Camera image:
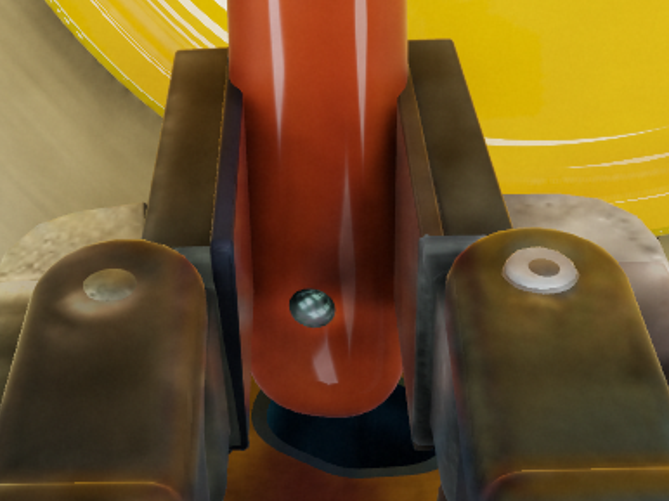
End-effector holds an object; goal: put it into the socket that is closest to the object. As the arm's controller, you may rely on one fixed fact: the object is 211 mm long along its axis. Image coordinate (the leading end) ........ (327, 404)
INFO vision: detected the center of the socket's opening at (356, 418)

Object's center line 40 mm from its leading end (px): (316, 63)
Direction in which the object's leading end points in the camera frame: [0.06, 0.88, 0.47]
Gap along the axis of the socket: 2 mm
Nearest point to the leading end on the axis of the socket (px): (357, 405)
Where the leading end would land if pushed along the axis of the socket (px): (326, 416)
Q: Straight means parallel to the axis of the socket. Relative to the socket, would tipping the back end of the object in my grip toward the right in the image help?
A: Yes
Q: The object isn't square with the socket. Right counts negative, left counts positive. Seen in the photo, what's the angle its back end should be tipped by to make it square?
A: -4°
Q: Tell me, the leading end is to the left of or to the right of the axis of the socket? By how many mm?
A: Left, 3 mm
